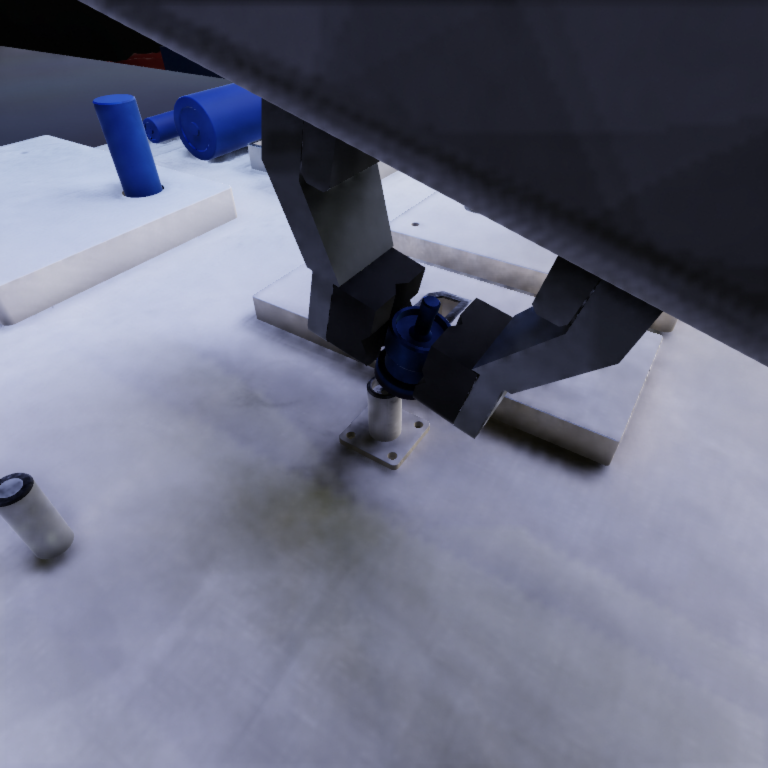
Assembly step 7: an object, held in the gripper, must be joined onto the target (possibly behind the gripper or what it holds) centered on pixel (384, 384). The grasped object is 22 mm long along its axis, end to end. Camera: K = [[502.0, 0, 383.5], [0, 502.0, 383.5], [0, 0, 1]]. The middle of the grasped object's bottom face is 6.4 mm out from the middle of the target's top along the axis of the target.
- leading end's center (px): [405, 375]
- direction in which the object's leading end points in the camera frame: [-0.19, 0.62, 0.76]
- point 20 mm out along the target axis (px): [384, 312]
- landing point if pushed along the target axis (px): [405, 396]
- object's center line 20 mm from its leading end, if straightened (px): [408, 296]
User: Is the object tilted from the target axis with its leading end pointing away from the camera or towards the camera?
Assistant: away
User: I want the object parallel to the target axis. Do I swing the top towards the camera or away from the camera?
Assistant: away
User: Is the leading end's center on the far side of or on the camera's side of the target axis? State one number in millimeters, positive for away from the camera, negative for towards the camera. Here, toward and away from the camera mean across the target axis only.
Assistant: -4
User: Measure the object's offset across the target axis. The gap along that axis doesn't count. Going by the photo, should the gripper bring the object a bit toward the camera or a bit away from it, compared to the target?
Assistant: A bit away from the camera, 4 mm.
